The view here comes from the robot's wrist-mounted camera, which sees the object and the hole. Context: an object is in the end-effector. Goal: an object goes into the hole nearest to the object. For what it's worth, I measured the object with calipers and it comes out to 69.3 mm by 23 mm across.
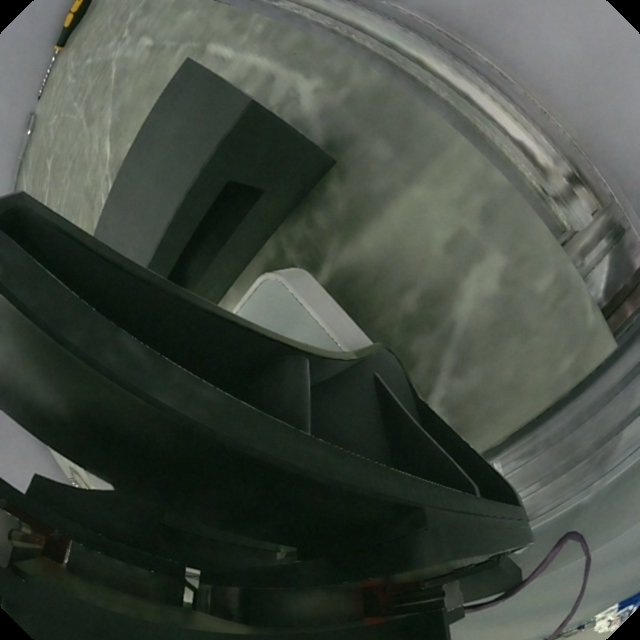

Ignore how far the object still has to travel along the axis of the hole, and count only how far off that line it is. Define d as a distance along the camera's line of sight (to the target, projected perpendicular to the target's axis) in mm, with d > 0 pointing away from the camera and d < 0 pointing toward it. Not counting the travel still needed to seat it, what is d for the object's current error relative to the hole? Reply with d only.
20.0
